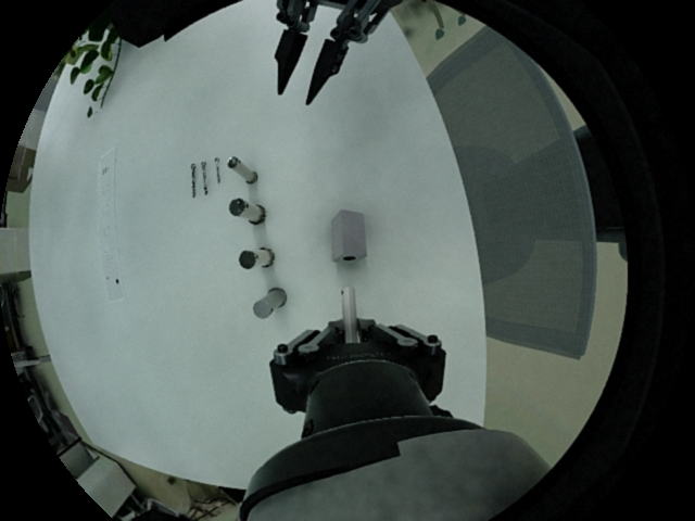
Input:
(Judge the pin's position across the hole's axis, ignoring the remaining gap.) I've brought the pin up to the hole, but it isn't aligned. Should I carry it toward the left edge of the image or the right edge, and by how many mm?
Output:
The right edge, 2.9 mm

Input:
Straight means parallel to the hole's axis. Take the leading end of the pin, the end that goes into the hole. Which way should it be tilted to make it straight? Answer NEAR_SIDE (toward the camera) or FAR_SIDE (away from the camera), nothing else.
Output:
NEAR_SIDE
